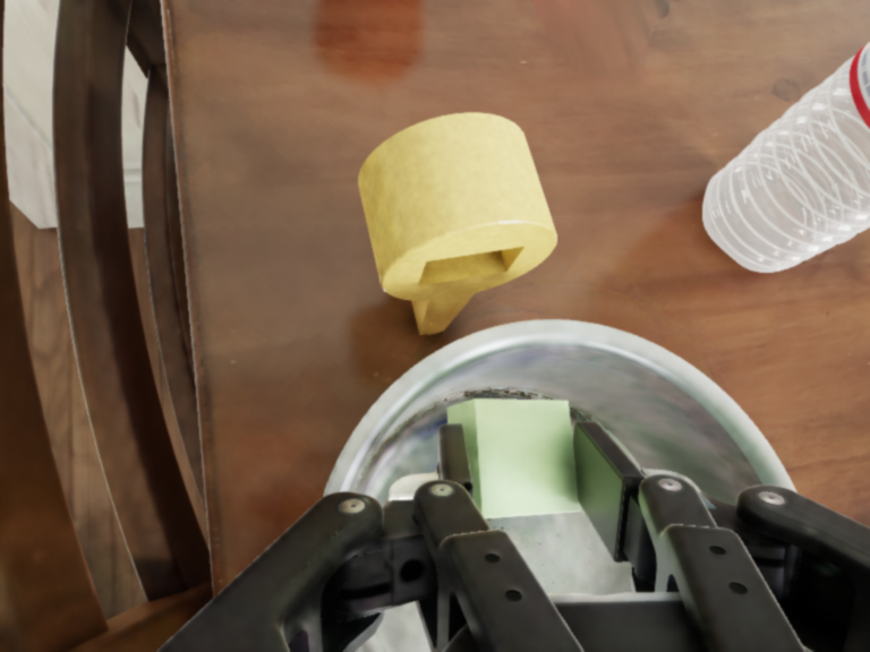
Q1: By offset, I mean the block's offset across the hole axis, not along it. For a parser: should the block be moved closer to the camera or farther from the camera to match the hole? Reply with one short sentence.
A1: It should be moved farther from the camera.

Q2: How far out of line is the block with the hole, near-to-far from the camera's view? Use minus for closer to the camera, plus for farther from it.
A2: -2.7 mm

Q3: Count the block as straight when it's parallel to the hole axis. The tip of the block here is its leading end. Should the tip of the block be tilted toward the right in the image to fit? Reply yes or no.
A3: no

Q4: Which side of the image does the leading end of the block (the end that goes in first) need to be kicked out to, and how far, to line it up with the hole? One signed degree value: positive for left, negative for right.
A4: 11°

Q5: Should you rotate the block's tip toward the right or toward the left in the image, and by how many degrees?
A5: Toward the left, 11°
